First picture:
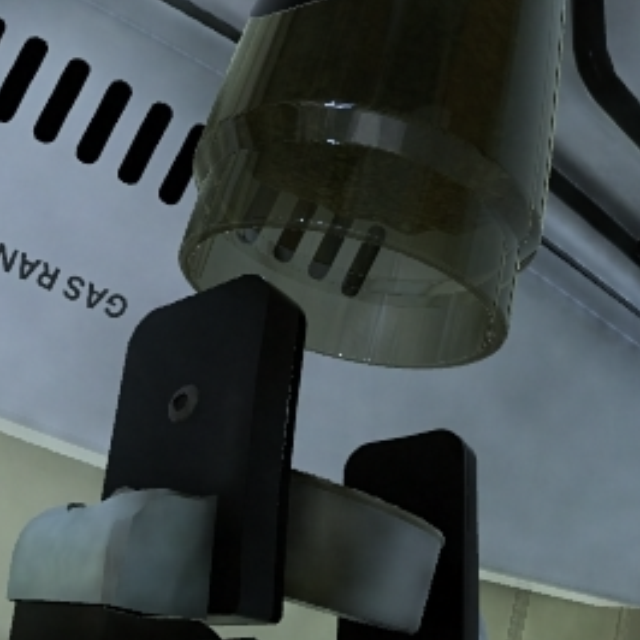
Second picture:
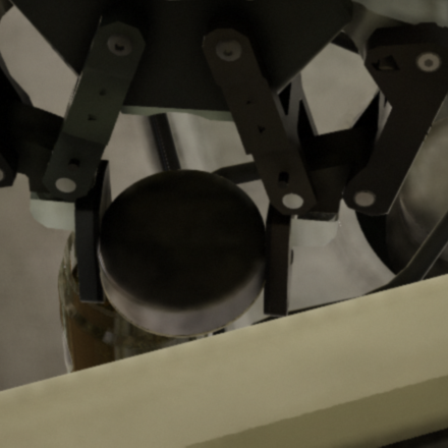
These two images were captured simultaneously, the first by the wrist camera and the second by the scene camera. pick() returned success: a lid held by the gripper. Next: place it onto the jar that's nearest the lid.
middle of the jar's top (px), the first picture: [339, 308]
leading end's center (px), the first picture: [285, 496]
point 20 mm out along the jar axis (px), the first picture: [296, 471]
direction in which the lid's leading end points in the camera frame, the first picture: [0.28, -0.89, 0.35]
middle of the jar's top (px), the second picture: [134, 257]
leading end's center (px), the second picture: [184, 264]
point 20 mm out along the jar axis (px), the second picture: [133, 219]
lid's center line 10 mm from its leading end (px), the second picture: [181, 245]
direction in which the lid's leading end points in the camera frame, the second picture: [0.01, 0.56, 0.83]
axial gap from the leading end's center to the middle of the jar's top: 21.1 mm
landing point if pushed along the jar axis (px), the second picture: [184, 303]
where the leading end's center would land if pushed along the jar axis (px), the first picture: [321, 356]
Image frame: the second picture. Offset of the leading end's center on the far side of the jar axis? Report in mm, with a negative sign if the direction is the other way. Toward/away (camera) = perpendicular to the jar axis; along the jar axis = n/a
-15.4
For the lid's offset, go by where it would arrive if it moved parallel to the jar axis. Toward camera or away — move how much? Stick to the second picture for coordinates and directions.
15.4 mm away from the camera.
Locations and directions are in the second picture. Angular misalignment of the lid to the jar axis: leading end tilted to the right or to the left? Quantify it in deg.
right, 4 degrees
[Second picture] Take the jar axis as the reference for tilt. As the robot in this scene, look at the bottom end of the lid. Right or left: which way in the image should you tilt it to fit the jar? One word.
left
